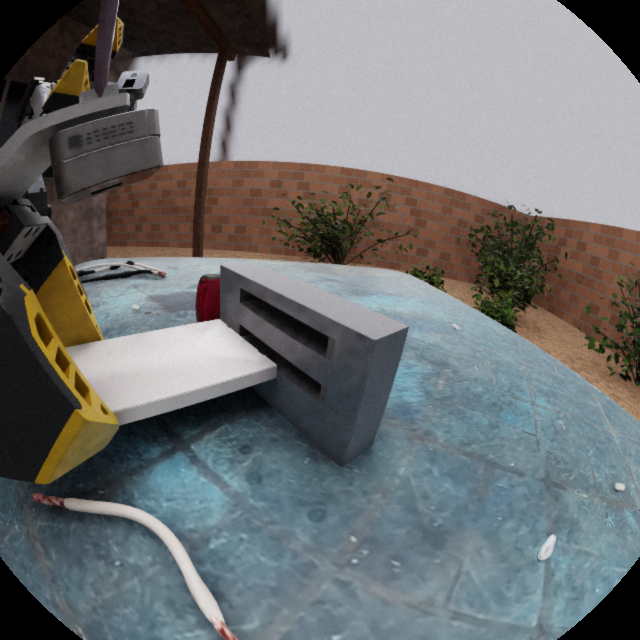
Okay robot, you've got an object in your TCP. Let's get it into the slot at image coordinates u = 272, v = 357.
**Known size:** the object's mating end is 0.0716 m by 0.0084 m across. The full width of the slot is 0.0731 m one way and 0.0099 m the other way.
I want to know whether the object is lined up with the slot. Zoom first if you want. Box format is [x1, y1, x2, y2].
[0, 200, 370, 570]
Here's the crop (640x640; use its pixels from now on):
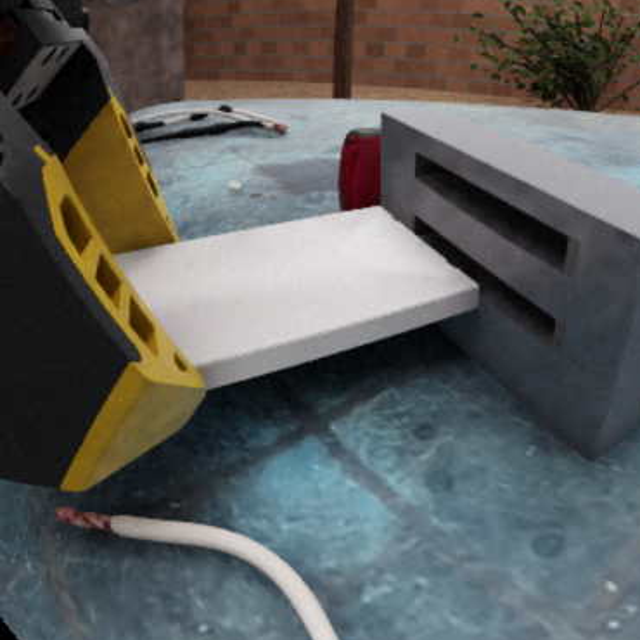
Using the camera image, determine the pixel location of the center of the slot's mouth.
[471, 272]
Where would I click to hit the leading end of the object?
[422, 248]
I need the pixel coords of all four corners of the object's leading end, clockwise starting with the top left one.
[380, 205], [482, 284], [481, 306], [380, 222]
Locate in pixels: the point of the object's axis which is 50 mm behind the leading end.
[286, 280]
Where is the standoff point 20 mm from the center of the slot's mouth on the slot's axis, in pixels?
[413, 290]
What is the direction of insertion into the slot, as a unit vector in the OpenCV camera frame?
[0.72, -0.17, 0.67]
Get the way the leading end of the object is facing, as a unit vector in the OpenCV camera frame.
[0.71, -0.15, 0.69]
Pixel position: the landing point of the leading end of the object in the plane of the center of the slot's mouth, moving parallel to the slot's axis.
[422, 248]
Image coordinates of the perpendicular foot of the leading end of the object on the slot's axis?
[471, 272]
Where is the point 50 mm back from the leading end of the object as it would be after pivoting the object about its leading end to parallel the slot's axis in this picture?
[286, 283]
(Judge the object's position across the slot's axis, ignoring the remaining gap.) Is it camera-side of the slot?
No.
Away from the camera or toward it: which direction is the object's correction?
Toward the camera.
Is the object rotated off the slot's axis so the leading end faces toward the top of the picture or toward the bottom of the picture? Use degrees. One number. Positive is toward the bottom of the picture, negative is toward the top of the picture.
1
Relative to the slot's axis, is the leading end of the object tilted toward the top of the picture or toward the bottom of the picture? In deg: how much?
down, 1°
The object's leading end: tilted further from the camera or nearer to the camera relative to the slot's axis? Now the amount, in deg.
further, 2°
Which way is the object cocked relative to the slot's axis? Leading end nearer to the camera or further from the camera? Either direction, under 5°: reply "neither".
neither
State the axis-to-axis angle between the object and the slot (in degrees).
2°
